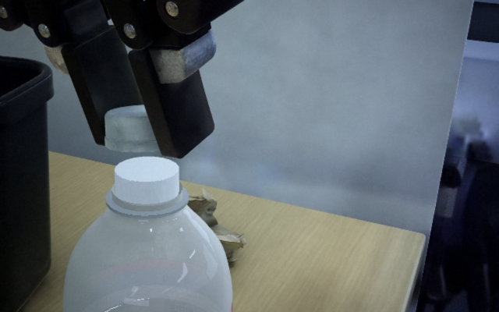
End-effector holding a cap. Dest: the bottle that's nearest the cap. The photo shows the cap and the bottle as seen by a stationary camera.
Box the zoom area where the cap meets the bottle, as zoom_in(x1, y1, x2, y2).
zoom_in(80, 90, 220, 230)
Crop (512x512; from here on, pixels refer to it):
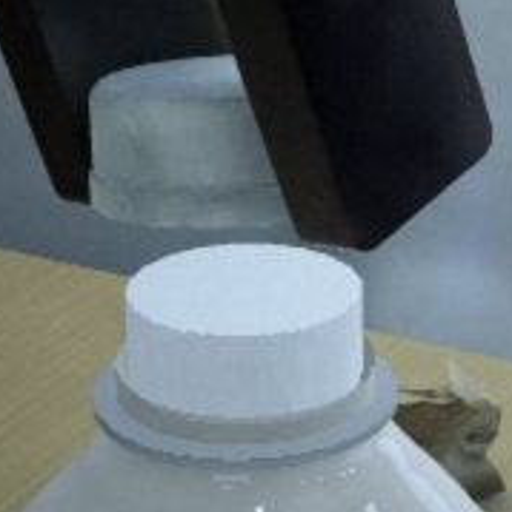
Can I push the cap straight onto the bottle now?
No. Swing the cap's tail end 2° right and 9° toward the camera, pivoting on its leading end. Shift the cap 1.8 mm toward the camera. Then slide it straight on.
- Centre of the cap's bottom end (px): (244, 194)
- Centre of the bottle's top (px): (245, 286)
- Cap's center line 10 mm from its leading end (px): (238, 90)
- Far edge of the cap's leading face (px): (244, 165)
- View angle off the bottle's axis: 66°
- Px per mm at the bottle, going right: 10.7
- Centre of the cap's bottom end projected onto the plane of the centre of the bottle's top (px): (246, 279)
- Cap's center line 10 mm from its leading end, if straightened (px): (242, 94)
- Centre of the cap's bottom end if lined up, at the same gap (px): (243, 201)
